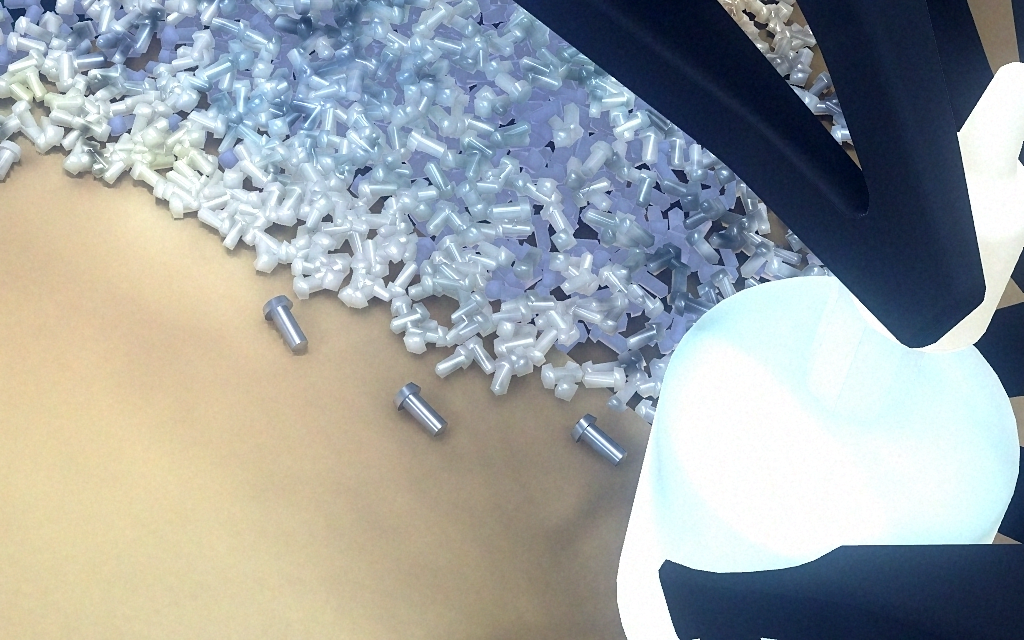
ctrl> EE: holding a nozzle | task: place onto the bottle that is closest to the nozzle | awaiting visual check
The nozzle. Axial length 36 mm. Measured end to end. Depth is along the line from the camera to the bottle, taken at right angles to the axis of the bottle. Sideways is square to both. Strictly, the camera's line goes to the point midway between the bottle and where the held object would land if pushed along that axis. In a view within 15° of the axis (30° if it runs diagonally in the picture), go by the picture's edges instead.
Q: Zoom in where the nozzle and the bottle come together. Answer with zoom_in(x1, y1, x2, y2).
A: zoom_in(624, 20, 1024, 420)
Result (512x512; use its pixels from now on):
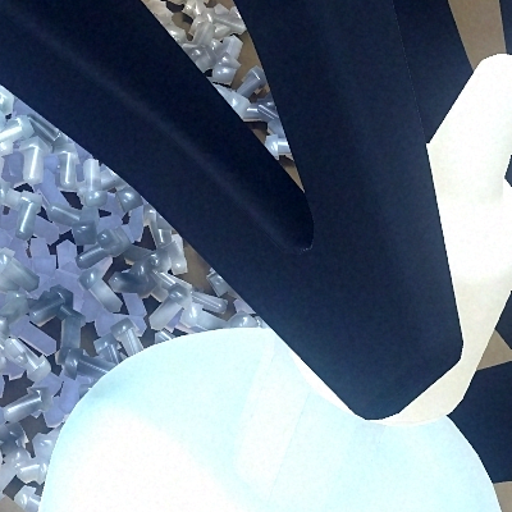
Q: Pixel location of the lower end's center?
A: x=378, y=353
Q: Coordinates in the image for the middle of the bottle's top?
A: x=340, y=347
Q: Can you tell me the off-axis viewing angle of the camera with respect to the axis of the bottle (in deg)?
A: 41.6
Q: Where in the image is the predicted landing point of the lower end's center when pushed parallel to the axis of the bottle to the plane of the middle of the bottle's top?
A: x=373, y=366
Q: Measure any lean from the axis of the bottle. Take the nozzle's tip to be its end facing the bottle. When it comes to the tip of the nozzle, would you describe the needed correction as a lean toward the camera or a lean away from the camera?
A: Away
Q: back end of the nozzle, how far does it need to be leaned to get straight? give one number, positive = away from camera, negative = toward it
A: -4.5°
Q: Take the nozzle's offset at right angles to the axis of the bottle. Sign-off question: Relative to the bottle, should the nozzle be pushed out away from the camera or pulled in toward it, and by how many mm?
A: Out away from the camera, 0.8 mm
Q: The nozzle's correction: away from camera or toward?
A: Away from the camera.
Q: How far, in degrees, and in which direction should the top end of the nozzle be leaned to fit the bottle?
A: 4.0° to the left
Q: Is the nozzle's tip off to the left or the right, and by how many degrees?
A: The left, 4.0°
